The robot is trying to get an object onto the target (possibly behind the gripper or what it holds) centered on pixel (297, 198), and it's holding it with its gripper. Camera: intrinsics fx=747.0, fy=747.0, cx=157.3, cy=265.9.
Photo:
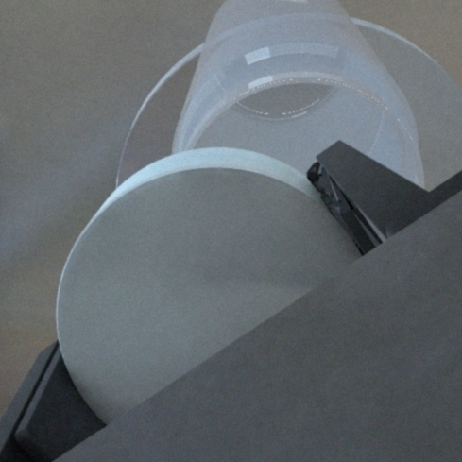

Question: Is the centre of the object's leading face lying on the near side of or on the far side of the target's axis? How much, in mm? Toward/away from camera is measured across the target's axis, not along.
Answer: far side, 11.9 mm
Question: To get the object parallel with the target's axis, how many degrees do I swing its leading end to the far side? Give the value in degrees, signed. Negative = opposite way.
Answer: -13
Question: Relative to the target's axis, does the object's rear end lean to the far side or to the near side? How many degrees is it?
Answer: near side, 13 deg
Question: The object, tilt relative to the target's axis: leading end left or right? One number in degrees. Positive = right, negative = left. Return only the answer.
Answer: -2
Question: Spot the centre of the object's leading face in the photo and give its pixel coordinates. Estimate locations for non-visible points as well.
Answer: [216, 288]
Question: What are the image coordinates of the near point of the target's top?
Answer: [294, 75]
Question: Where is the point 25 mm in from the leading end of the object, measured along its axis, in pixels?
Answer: [215, 324]
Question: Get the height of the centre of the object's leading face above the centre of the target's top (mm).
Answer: 24.3 mm
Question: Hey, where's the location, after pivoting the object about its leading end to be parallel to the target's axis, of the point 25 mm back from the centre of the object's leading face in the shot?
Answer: [213, 347]
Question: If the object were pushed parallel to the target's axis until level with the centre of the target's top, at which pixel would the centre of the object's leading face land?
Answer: [219, 243]
